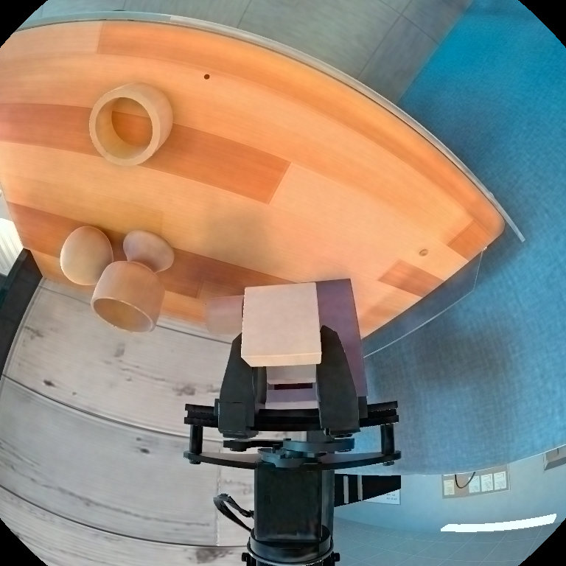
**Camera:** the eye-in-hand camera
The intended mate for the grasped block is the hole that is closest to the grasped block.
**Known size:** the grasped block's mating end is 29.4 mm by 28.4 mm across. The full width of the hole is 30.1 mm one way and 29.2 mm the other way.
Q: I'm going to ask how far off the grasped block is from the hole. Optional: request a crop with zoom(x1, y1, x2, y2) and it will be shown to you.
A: zoom(210, 280, 360, 430)
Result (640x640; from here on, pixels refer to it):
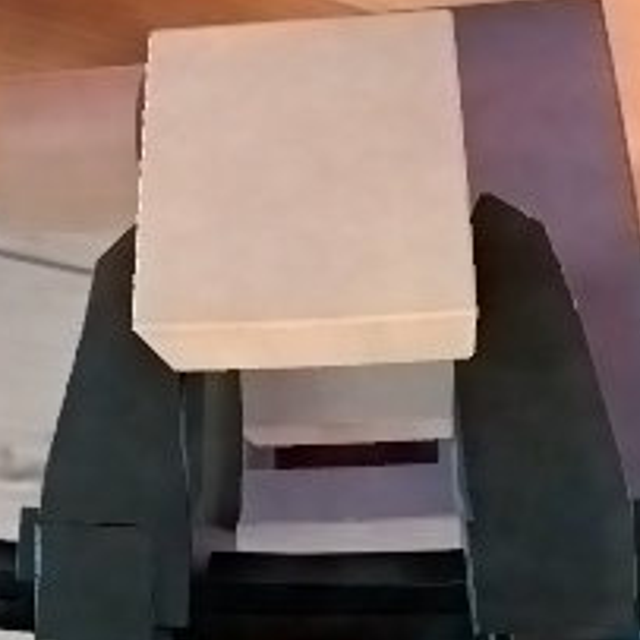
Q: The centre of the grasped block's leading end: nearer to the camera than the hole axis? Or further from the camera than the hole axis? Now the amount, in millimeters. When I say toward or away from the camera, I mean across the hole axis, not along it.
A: 2.9 mm nearer
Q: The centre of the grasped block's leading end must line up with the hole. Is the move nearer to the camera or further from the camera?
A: Further
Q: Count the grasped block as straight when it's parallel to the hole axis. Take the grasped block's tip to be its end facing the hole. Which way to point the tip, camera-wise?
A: Toward the camera.
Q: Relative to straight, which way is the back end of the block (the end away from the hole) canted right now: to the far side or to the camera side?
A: Camera side
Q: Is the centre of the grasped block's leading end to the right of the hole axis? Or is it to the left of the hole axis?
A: Right
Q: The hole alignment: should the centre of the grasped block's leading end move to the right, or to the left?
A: Left
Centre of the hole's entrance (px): (340, 374)
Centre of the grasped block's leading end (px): (357, 339)
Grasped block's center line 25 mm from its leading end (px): (339, 286)
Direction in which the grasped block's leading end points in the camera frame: [0.12, 0.52, 0.84]
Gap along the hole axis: 19.0 mm
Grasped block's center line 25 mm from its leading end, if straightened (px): (332, 267)
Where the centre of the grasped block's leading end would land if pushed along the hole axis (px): (371, 381)
